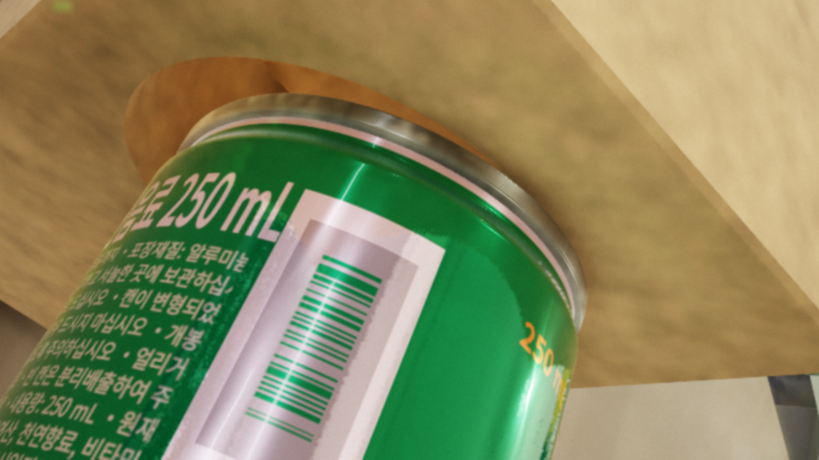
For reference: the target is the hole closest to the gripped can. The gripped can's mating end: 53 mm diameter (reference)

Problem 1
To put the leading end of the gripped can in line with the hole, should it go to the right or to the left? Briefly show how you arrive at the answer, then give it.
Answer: Leading end at (378, 243), hole at (336, 224)
Gap along the axis ≈ 0.6 mm
Pushed straight in, it lands at (380, 239)
Its miss has a component of 46.0 px to the right
Scale that way ≈ 8.38 px/mm
Offset = 46.0 / 8.38 = 5.5 mm
=> left

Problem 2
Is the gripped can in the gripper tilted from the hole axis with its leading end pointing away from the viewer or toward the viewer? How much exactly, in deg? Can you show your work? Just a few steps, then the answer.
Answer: If it were straight, the gripped can would be seen about 62° from end-on
It's seen about 60° from end-on
Its tail end leans 62 - 60 = 2° toward the viewer, so its leading end points away from the viewer
=> away, 2 deg

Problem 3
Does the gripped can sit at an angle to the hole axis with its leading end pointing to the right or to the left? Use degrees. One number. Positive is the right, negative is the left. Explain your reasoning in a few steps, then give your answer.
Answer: Leading end at (378, 243)
20 mm back along its center line: (311, 390)
If it were straight, that would be at (312, 392)
The difference has a component of 2.2 px to the left
At about 9.27 px/mm, that's 2.2 / 9.27 = 0.2 mm
Its tail end leans asin(0.2 / 20) = 1° that way, so its leading end points to the right
=> 1
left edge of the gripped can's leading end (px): (183, 152)
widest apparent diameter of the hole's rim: 471 px
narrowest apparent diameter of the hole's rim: 227 px
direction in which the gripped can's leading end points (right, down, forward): [0.35, -0.78, 0.52]
